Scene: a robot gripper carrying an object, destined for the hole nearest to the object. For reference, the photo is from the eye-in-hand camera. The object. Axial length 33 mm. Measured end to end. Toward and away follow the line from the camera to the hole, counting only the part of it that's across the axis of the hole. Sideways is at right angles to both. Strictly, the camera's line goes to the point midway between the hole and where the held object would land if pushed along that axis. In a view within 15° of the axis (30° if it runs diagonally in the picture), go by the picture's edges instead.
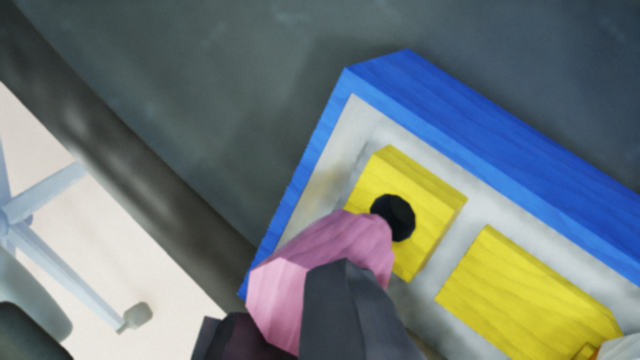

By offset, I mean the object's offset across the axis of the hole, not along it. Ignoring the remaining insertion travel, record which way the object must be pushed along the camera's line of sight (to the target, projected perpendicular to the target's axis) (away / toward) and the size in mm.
Away, 5.3 mm
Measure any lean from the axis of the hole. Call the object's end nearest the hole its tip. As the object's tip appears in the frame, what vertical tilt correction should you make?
Tip tilted down
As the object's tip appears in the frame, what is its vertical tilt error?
Tip tilted up
